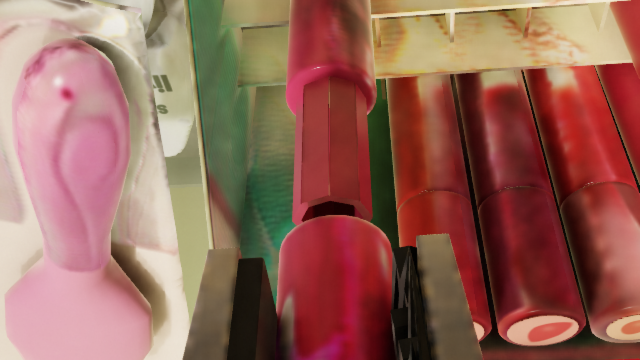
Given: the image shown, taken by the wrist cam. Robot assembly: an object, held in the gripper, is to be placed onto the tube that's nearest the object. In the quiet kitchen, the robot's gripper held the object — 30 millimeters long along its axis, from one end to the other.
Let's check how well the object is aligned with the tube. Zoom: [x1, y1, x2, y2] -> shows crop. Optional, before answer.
[110, 50, 420, 360]
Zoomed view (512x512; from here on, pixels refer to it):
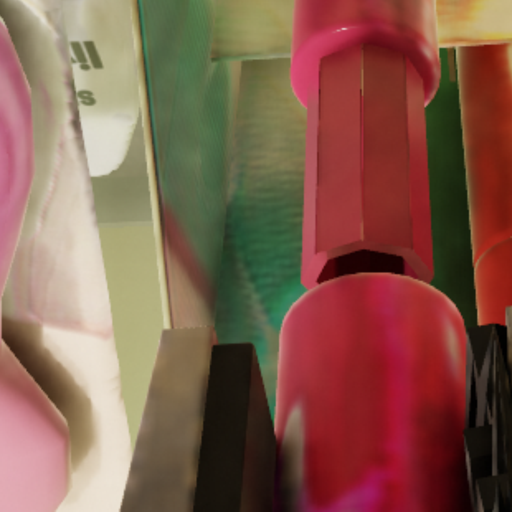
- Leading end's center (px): [372, 335]
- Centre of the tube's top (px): [366, 279]
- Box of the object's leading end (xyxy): [280, 269, 464, 395]
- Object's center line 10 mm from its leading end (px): [375, 422]
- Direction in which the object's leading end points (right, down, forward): [0.00, -0.65, 0.76]
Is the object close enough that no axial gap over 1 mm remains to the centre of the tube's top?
No
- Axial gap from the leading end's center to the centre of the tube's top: 7.7 mm
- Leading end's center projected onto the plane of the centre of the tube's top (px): [371, 267]
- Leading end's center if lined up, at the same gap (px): [367, 347]
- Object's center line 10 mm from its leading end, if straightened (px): [374, 435]
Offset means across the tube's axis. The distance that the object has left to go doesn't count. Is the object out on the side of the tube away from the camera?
No
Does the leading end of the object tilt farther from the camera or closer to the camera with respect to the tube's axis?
Farther
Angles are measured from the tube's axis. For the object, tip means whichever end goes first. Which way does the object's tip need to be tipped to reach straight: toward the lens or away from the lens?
Toward the lens, by 12°.
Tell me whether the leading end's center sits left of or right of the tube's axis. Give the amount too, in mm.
0.5 mm right
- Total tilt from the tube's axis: 12 degrees
